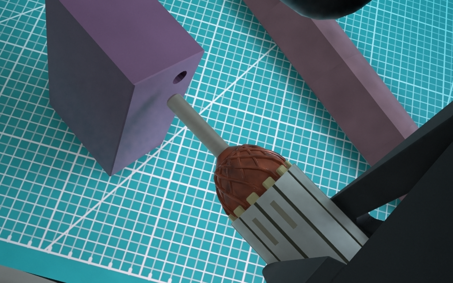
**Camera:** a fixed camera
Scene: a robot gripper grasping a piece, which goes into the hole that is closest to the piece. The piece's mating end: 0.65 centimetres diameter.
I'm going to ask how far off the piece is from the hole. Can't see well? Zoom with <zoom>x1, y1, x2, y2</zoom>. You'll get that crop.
<zoom>110, 60, 230, 180</zoom>
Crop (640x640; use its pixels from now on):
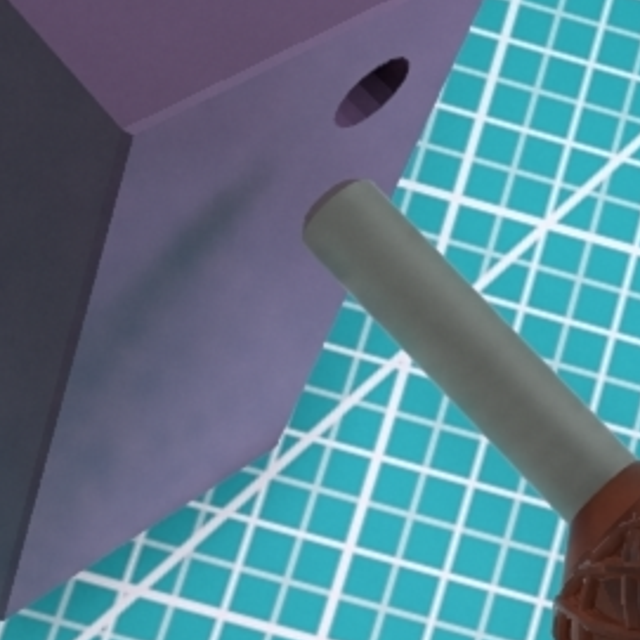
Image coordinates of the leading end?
(329, 204)
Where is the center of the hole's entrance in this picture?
(372, 93)
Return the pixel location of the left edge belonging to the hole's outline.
(335, 126)
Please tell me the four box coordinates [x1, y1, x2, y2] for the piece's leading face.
[293, 170, 364, 238]
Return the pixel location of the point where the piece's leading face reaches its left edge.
(295, 236)
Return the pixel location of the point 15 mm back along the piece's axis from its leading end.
(472, 354)
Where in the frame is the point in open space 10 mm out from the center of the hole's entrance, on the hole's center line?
(460, 190)
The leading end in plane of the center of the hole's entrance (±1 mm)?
no
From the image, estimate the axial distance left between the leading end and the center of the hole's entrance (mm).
5.8
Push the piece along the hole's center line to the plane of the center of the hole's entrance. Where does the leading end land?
(277, 146)
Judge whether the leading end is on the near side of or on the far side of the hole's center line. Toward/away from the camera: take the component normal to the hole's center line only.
near side
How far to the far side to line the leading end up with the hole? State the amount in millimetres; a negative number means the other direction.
4.8
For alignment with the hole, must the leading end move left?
no
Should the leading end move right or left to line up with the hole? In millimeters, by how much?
7.7 mm right
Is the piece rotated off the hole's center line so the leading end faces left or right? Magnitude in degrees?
2° left
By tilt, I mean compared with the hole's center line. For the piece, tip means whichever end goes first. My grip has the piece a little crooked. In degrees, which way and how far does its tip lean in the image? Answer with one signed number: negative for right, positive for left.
2°
